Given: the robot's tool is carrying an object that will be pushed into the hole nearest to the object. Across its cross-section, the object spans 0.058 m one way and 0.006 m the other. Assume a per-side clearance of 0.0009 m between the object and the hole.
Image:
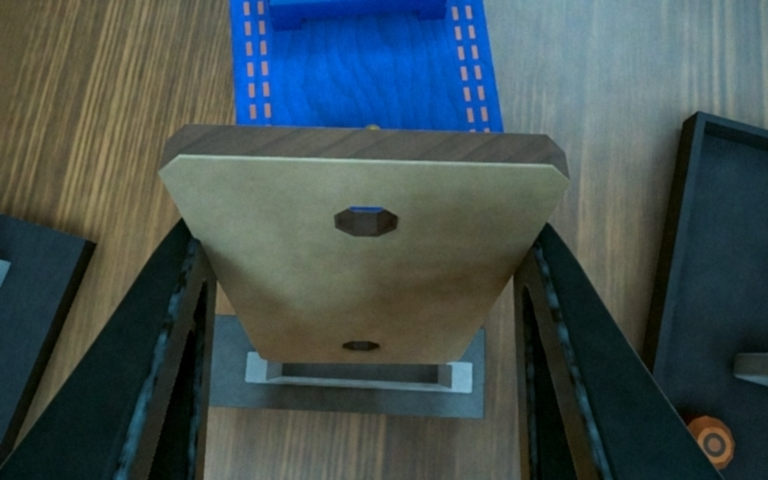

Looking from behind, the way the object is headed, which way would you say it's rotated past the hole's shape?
Counterclockwise.
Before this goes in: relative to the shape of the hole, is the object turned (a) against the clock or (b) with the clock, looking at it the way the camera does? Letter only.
a
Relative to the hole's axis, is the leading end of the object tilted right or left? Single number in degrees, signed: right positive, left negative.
-1
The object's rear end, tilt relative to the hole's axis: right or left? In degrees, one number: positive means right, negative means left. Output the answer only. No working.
+1
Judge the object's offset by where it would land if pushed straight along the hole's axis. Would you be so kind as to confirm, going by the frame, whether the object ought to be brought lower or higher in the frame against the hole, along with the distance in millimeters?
Lower, 5.8 mm
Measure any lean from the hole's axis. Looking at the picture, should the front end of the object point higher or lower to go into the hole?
higher
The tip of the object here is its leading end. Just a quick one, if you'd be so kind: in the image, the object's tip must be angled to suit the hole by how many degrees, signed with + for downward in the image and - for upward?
-16°
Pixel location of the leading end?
[360, 353]
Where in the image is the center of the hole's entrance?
[359, 372]
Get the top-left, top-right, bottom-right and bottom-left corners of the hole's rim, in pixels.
[267, 355], [452, 364], [452, 389], [265, 380]
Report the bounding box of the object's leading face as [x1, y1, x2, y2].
[270, 343, 448, 364]
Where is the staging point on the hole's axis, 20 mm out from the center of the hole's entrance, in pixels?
[359, 374]
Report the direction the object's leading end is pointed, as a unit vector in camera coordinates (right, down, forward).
[-0.05, 0.46, 0.88]
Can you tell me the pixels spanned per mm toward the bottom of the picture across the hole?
3.2
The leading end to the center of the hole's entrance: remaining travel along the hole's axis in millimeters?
Can't tell exactly when looking along the axis: probably 0 to 18 mm. A side view would help.
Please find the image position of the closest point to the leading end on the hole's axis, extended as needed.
[359, 373]
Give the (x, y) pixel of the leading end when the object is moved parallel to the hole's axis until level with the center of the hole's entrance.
[360, 354]
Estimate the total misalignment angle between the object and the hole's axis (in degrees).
16 deg
